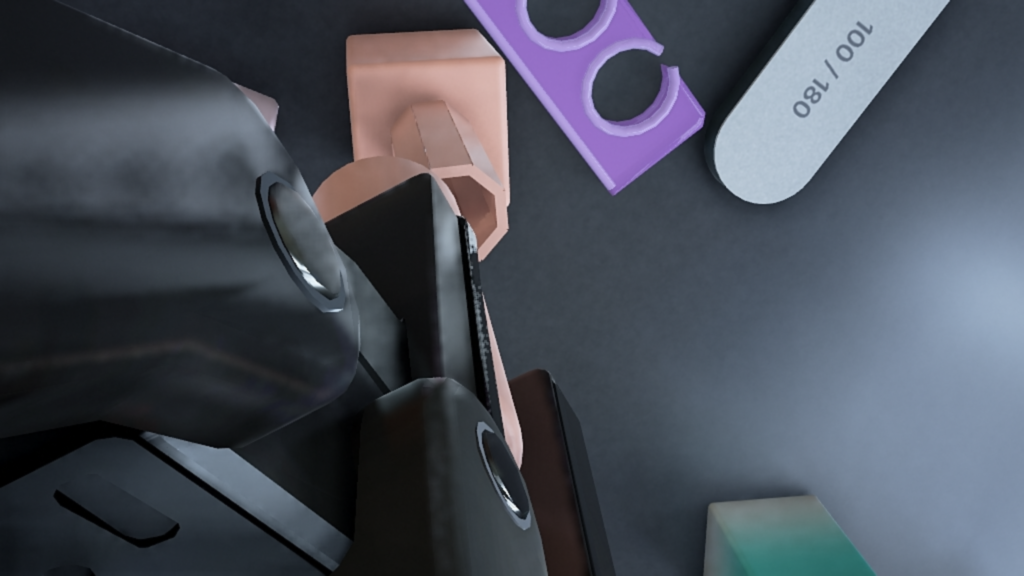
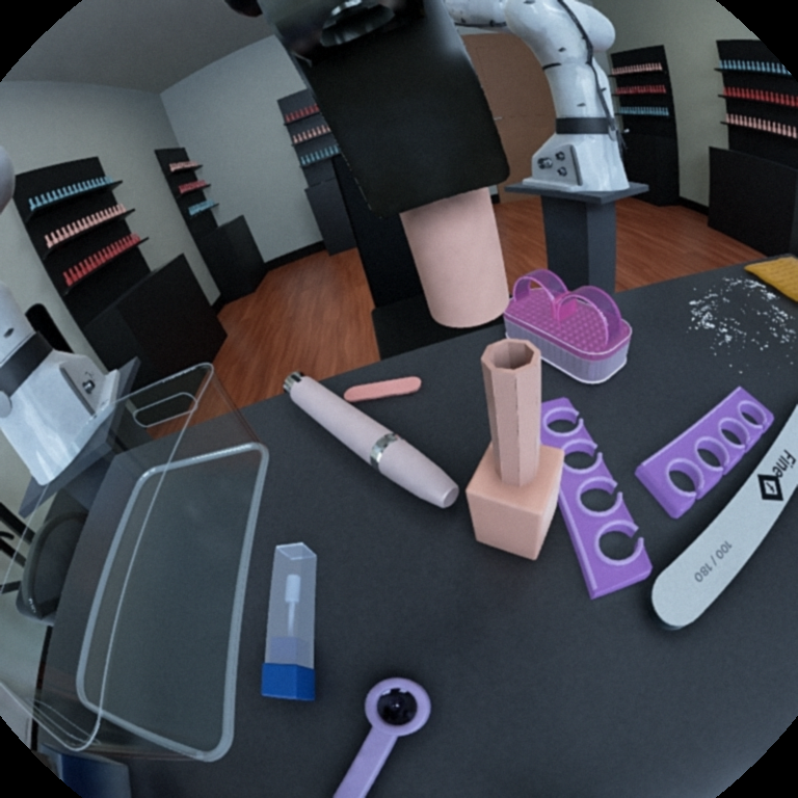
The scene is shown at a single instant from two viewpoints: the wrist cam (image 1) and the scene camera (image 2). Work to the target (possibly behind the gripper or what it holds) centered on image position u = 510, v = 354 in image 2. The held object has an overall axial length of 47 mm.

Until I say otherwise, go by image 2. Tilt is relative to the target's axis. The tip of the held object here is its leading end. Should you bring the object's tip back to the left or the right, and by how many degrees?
The left, 1.6°
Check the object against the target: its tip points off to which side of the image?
Right
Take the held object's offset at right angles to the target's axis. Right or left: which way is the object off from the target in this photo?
It's off to the left.
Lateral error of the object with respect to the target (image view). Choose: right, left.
Left
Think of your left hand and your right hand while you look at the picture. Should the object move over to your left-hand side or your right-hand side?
It should move over to the right-hand side.
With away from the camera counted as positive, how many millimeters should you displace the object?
-5.9 mm
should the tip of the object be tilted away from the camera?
no
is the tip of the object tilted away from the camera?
yes
